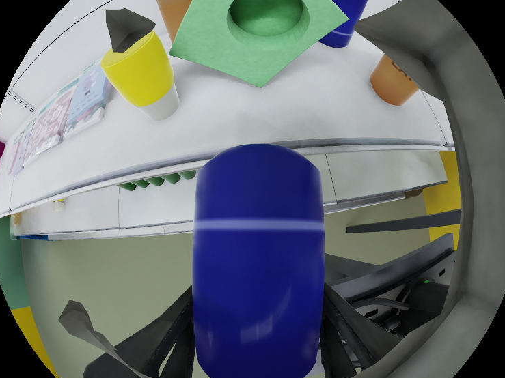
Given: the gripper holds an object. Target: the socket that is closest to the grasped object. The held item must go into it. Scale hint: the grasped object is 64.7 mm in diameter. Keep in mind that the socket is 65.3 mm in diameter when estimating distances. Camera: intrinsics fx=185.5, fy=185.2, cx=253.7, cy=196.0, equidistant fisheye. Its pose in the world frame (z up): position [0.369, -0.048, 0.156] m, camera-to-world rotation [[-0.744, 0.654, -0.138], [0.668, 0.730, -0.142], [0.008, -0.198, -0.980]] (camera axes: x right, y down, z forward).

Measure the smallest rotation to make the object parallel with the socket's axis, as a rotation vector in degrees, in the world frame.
[-1, 1, 1]
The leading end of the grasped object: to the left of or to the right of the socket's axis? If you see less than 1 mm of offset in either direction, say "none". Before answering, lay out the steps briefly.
Leading end at (259, 167), socket at (268, 20)
Gap along the axis ≈ 118.9 mm
Pushed straight in, it lands at (256, 44)
Its miss has a component of 14.5 px to the left
Scale that way ≈ 1.21 px/mm
Offset = 14.5 / 1.21 = 12.0 mm
=> Left
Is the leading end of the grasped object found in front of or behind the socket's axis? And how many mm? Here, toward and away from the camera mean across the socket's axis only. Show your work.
Leading end at (259, 167), socket at (268, 20)
Gap along the axis ≈ 118.9 mm
Pushed straight in, it lands at (256, 44)
Its miss has a component of 23.1 px away from the viewer
Scale that way ≈ 0.93 px/mm
Offset = 23.1 / 0.93 = 24.8 mm
=> Behind, 24.8 mm
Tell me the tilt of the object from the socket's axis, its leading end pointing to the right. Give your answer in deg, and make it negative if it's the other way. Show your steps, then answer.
Leading end at (259, 167)
50 mm back along its center line: (258, 261)
If it were straight, that would be at (260, 261)
The difference has a component of 1.9 px to the left
At about 1.98 px/mm, that's 1.9 / 1.98 = 1.0 mm
Its rear end leans asin(1.0 / 50) = 1° that way, so its leading end points to the right
=> 1
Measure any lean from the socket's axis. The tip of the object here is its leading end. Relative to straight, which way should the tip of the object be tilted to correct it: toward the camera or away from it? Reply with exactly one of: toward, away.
toward
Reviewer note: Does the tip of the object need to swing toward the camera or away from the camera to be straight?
The tip needs to swing 2° toward the camera.
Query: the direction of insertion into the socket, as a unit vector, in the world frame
[-0.66, -0.75, 0.00]
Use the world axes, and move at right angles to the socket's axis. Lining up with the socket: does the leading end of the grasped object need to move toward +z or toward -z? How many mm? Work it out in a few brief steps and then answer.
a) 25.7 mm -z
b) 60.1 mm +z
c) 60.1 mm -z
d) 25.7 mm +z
Move to the right ≈ 12.0 mm, along [-0.75, 0.66, 0.10]
Move away from the viewer ≈ -24.7 mm, along [-0.08, 0.07, -0.99]
z: 12.0 × 0.1 + -24.7 × -0.99 = 25.7 mm
=> d
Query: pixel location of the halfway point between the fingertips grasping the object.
(257, 292)
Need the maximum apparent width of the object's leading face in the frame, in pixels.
100 px
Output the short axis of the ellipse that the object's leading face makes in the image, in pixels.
40 px
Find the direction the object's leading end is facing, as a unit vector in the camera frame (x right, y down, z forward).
[0.01, -0.97, 0.23]
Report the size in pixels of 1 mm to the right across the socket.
1.3
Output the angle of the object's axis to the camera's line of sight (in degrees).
68°
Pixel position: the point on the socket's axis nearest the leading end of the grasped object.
(283, 145)
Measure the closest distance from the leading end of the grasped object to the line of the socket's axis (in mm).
27.4 mm
